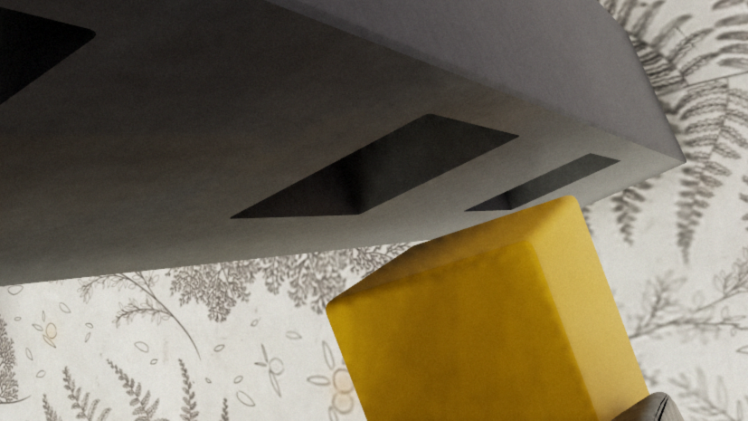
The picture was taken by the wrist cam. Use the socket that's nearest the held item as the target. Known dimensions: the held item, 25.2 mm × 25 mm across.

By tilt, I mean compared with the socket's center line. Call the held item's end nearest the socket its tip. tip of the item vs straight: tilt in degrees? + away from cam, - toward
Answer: -13°
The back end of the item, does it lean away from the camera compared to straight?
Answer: Yes
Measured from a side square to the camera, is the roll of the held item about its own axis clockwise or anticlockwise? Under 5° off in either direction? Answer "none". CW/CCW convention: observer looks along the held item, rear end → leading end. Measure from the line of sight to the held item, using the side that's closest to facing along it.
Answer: Anticlockwise
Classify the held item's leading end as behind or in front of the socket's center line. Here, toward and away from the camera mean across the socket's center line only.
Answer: In front
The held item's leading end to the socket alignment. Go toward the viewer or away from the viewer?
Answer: Away
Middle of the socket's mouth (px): [386, 173]
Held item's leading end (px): [458, 243]
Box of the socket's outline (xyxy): [227, 112, 520, 218]
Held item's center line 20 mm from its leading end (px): [517, 399]
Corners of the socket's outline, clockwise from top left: [227, 218], [428, 112], [520, 135], [358, 214]
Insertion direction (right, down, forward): [-0.36, -0.91, 0.21]
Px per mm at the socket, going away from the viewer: 1.8
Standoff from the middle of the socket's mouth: 12.4 mm
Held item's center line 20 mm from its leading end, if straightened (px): [521, 408]
